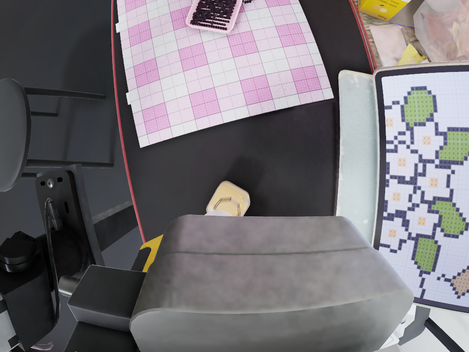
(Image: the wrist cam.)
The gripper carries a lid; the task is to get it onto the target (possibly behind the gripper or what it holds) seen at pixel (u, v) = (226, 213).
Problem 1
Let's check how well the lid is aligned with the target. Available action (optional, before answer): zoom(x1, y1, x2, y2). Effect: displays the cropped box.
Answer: zoom(170, 160, 270, 260)
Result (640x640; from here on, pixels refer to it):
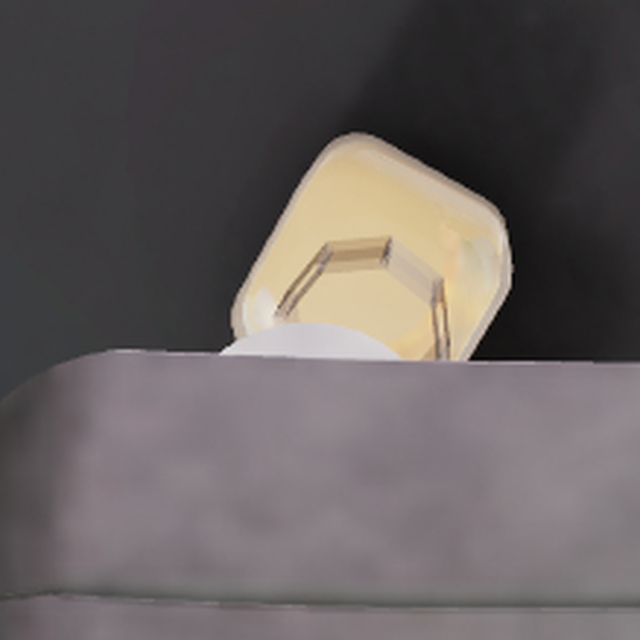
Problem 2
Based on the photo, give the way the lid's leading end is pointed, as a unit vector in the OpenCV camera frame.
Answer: [-0.12, -0.06, 0.99]
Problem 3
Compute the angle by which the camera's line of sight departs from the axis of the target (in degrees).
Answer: 15
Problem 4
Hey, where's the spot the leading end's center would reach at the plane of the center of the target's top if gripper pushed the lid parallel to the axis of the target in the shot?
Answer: (336, 361)
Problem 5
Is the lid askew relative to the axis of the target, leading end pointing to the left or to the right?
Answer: left
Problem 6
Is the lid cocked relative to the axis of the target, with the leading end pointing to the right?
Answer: no
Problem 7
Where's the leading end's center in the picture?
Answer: (307, 455)
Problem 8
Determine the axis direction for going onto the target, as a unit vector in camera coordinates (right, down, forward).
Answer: [0.04, -0.10, 0.99]
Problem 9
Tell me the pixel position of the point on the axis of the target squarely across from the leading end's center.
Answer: (335, 433)
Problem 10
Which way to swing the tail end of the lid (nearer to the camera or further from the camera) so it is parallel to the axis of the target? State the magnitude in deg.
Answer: 5° further
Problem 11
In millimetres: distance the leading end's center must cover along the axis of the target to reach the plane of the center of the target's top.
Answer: 36.4 mm
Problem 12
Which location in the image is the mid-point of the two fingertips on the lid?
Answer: (315, 431)
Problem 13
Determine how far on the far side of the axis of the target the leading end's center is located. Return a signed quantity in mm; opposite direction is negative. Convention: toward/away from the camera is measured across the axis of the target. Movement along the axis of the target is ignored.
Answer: 3.2
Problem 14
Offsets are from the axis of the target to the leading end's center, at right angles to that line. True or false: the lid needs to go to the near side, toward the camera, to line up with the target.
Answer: True
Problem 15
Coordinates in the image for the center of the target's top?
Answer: (360, 343)
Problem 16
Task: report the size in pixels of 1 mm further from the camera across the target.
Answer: 7.6
